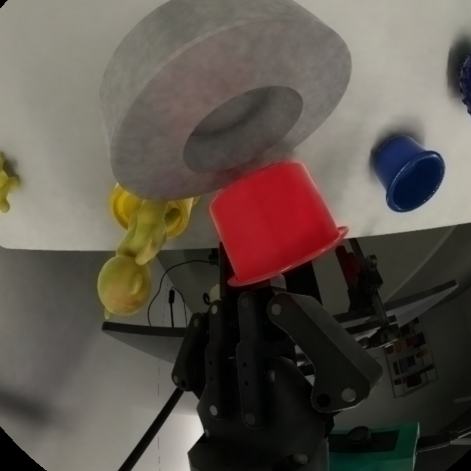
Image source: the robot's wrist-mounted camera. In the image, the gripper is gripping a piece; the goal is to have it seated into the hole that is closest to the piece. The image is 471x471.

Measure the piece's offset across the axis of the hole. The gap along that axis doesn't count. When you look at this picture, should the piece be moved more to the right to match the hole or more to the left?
right
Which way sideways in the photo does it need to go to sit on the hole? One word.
right
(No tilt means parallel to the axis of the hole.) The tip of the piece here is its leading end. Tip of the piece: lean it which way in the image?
Left
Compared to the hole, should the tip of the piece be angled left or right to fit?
Left.
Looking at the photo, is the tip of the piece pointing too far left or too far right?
It's pointing too far right.
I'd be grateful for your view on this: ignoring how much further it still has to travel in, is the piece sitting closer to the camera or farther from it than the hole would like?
farther
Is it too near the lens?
No
